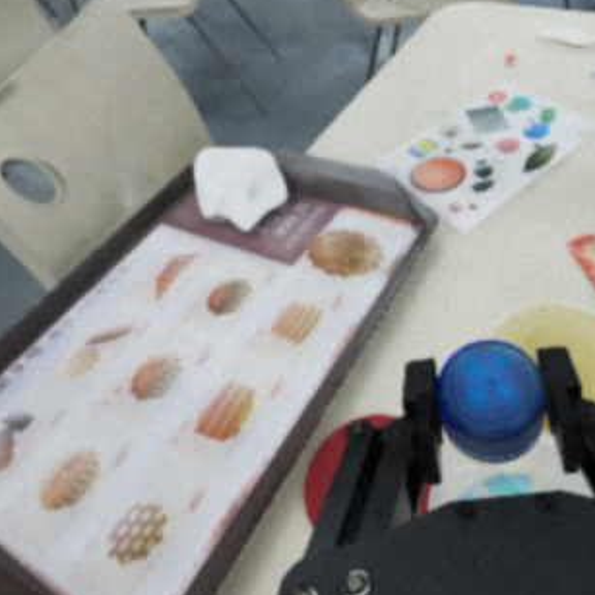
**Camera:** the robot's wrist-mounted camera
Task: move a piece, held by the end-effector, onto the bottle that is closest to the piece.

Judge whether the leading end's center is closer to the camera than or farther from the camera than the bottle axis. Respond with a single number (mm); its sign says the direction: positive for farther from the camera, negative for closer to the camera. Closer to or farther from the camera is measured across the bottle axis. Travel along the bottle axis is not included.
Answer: 7

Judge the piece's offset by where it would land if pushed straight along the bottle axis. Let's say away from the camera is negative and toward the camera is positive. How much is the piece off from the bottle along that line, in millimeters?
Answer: -7 mm

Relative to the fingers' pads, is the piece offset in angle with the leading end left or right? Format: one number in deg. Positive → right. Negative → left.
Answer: 0

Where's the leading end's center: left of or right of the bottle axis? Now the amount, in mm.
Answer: left, 6 mm

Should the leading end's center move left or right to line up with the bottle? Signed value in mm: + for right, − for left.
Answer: 6

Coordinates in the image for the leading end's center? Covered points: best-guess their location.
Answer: (492, 411)

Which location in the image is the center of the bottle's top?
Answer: (512, 464)

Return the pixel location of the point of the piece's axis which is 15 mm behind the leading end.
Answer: (490, 388)

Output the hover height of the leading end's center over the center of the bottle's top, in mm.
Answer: 23 mm

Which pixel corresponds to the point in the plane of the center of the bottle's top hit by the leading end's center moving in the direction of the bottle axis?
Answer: (494, 444)

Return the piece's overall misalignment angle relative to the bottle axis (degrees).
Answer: 1°
